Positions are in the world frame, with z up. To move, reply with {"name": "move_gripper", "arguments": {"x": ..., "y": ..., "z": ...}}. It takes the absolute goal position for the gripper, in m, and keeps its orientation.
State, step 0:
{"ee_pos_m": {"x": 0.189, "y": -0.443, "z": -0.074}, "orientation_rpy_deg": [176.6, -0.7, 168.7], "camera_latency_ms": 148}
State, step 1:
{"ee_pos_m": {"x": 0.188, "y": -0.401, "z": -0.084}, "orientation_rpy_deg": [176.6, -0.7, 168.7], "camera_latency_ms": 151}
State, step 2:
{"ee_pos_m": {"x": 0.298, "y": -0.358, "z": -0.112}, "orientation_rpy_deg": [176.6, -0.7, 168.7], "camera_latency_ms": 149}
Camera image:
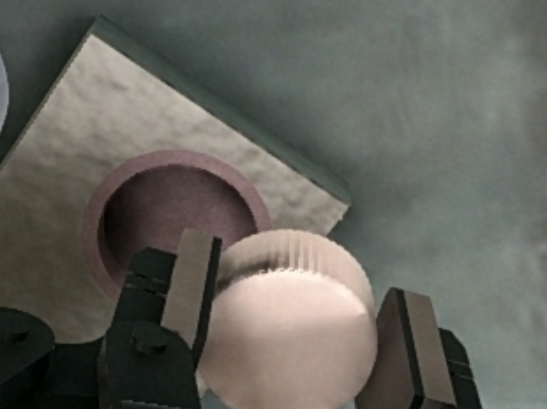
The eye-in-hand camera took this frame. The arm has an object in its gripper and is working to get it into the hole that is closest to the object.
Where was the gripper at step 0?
{"x": 0.189, "y": -0.443, "z": -0.074}

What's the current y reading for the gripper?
-0.358 m

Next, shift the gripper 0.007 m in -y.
{"name": "move_gripper", "arguments": {"x": 0.298, "y": -0.365, "z": -0.112}}
